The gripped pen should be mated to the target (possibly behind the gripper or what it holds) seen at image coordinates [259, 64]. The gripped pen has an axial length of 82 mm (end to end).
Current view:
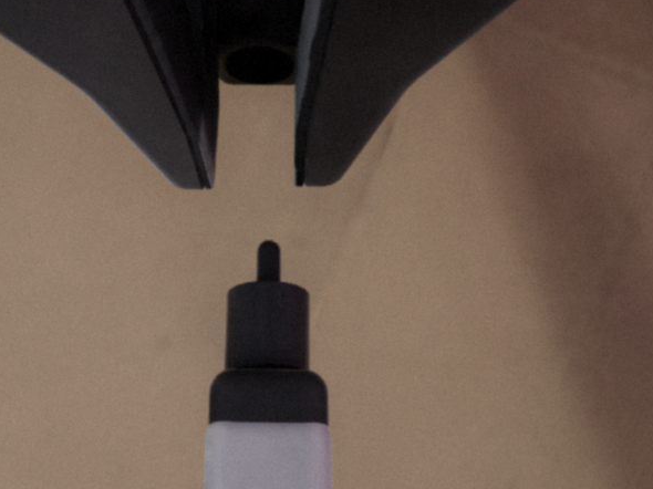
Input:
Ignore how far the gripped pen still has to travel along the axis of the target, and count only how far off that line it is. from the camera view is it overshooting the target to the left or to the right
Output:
to the right
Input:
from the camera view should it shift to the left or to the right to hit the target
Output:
to the left
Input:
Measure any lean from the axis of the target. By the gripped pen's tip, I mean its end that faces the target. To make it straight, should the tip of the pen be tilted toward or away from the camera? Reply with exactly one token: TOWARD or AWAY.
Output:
TOWARD
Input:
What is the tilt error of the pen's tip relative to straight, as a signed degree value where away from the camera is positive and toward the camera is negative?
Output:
+10°
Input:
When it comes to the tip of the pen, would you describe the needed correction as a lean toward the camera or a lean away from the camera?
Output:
Toward
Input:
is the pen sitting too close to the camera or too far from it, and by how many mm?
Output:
too close to the camera, 3.4 mm
